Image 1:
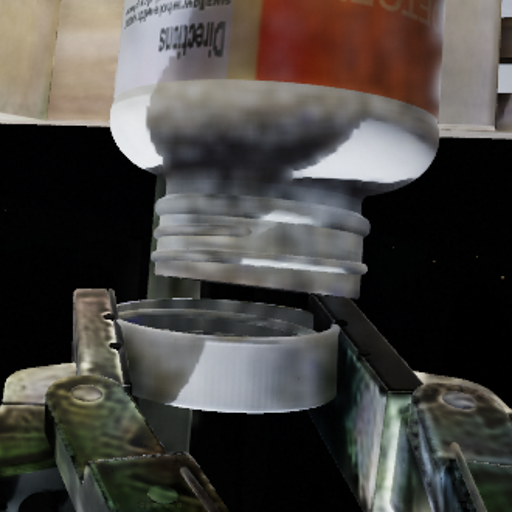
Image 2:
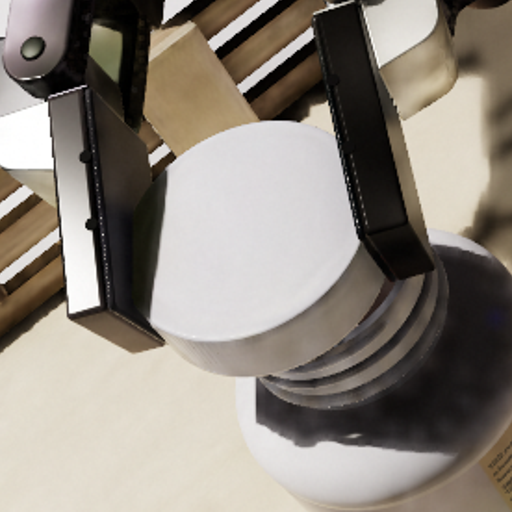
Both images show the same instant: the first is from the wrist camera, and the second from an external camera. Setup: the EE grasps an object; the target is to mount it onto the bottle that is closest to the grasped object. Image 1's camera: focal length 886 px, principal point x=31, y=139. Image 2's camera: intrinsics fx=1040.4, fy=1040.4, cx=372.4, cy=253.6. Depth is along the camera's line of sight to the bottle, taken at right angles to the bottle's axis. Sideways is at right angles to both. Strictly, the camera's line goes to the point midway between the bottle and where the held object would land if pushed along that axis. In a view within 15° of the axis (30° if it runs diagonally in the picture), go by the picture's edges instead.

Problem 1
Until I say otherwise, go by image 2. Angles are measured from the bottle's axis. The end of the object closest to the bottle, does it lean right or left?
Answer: It leans left.
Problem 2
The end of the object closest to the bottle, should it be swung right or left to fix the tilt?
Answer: It should be swung right.
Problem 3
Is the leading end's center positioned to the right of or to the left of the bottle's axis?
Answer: Left
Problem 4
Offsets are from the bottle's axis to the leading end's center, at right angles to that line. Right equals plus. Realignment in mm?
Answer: 5.3 mm
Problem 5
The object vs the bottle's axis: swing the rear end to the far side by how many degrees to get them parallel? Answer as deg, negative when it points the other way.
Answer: +8
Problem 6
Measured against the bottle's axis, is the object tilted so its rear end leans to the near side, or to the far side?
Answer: Near side
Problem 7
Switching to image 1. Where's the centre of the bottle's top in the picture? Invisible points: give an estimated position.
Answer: x=253, y=286
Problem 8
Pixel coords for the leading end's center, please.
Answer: x=219, y=316
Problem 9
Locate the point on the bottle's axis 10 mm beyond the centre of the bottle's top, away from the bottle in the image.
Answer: x=248, y=344
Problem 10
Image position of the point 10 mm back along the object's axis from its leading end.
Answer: x=218, y=373
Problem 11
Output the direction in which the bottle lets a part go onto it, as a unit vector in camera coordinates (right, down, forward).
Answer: [0.12, -0.98, 0.14]
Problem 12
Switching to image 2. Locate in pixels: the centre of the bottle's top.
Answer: x=315, y=268
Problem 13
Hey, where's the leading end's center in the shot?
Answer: x=269, y=263
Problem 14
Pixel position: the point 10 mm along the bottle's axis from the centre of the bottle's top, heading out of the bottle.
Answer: x=287, y=230
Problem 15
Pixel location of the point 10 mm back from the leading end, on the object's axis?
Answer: x=245, y=228
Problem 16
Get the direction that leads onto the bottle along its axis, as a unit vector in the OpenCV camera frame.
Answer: [0.38, 0.60, 0.70]
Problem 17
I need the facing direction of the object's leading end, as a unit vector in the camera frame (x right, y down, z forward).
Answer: [0.28, 0.54, 0.80]
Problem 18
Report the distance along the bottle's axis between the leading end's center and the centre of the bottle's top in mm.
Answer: 5.8 mm
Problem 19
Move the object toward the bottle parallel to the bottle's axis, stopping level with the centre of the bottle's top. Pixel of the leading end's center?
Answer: x=285, y=284
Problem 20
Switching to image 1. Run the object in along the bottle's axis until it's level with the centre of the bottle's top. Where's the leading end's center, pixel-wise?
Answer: x=222, y=282
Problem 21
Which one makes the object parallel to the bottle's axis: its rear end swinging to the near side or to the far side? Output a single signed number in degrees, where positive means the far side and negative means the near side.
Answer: -8
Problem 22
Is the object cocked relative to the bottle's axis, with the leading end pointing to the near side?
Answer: Yes
